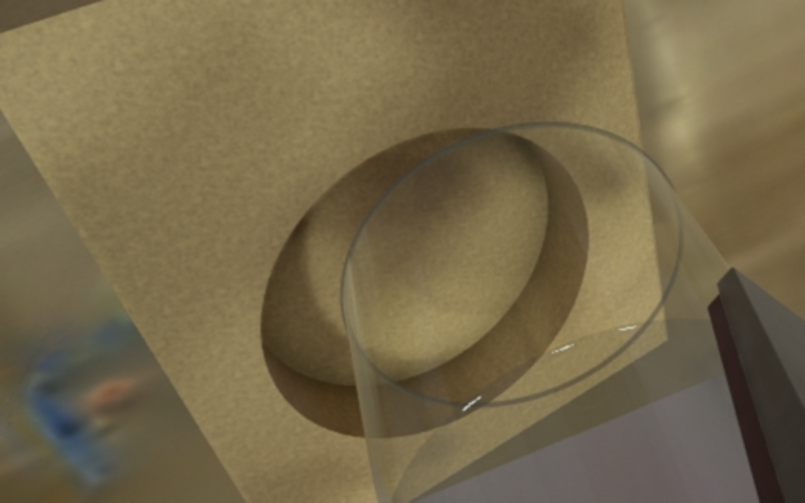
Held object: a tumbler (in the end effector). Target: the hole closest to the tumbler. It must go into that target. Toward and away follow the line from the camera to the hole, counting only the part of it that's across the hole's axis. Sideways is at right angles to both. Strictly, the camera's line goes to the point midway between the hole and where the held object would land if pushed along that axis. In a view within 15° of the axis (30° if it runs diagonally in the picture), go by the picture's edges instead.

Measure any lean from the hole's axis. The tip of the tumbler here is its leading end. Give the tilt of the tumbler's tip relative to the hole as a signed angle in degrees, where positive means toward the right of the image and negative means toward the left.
+14.1°
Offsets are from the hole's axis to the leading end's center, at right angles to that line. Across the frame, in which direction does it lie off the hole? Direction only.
right
